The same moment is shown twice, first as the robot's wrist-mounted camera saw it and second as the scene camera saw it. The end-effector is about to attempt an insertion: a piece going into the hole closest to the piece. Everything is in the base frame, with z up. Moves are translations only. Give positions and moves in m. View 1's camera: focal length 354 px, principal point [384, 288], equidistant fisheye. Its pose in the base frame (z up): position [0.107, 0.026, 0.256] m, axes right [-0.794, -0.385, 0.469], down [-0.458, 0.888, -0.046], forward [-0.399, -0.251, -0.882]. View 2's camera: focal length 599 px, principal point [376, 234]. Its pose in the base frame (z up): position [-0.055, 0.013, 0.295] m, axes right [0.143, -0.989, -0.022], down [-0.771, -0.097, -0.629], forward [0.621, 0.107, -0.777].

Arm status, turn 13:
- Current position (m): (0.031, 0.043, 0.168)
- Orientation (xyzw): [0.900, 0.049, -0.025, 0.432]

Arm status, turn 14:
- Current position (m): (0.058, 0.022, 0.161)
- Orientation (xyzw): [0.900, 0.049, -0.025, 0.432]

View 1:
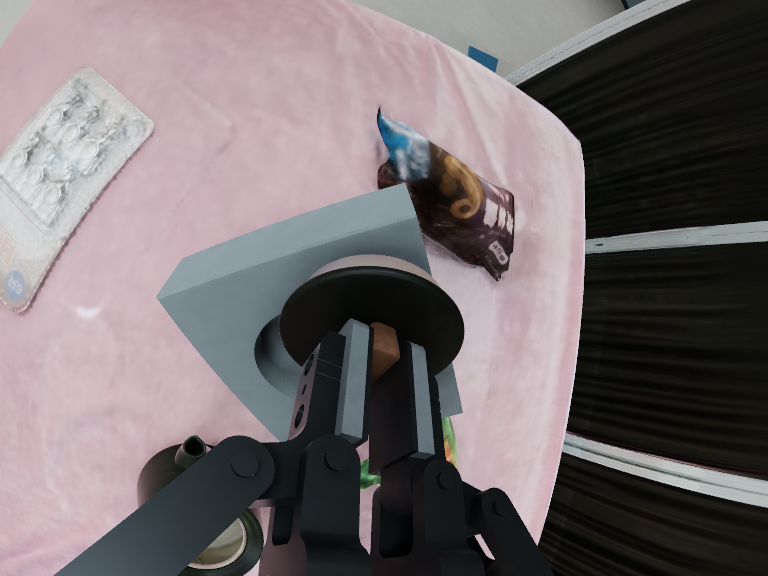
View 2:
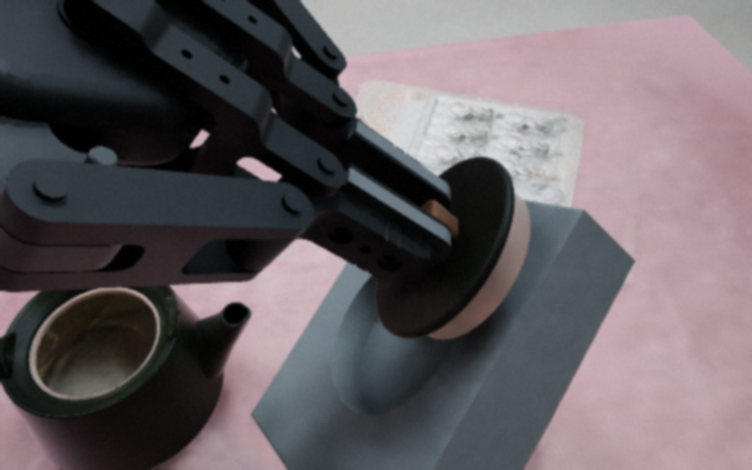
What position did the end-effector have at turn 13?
(0.031, 0.043, 0.168)

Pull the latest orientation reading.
[0.900, 0.049, -0.025, 0.432]

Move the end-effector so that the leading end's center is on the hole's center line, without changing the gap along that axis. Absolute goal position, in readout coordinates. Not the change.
(0.053, 0.049, 0.134)
